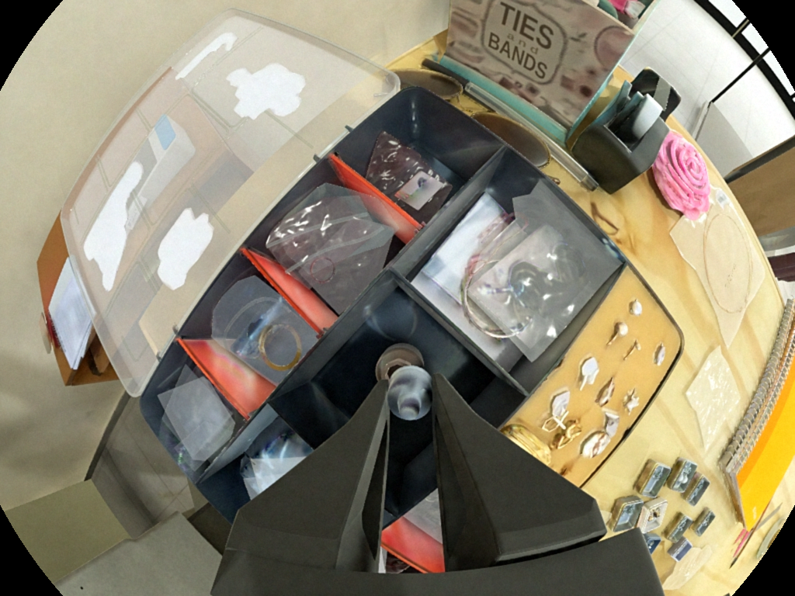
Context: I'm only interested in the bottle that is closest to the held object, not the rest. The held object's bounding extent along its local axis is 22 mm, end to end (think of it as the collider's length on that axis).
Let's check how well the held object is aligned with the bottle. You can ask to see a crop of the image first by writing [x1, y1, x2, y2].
[350, 320, 460, 430]
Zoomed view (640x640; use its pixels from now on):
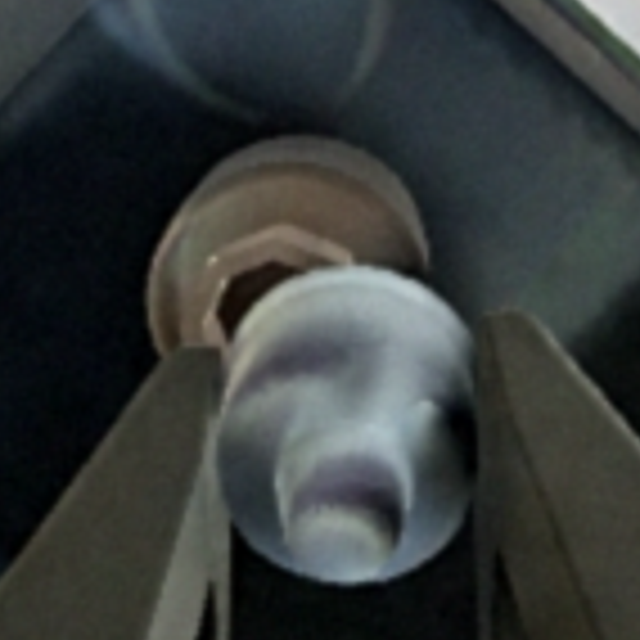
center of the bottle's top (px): (274, 331)
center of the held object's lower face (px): (354, 388)
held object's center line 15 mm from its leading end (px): (348, 485)
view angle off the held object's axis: 22 deg
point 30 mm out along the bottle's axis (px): (230, 434)
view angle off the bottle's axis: 11 deg
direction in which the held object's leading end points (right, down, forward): [0.06, -0.09, 0.99]
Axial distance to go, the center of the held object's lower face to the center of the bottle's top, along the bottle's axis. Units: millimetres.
Unclear when looking along the axis: roughly 3 to 17 mm. A side view would settle it.
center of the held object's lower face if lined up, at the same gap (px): (267, 347)
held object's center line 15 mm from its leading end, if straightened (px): (346, 443)
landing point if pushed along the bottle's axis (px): (357, 370)
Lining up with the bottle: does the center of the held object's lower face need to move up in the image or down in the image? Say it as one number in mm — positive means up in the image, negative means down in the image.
3
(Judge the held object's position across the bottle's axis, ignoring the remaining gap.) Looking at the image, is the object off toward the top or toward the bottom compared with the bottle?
It's off toward the bottom of the image.
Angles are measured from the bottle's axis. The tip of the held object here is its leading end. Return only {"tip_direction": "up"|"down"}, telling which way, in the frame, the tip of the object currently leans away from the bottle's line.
{"tip_direction": "up"}
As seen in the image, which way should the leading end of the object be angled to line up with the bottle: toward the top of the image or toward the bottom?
bottom
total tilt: 10 deg
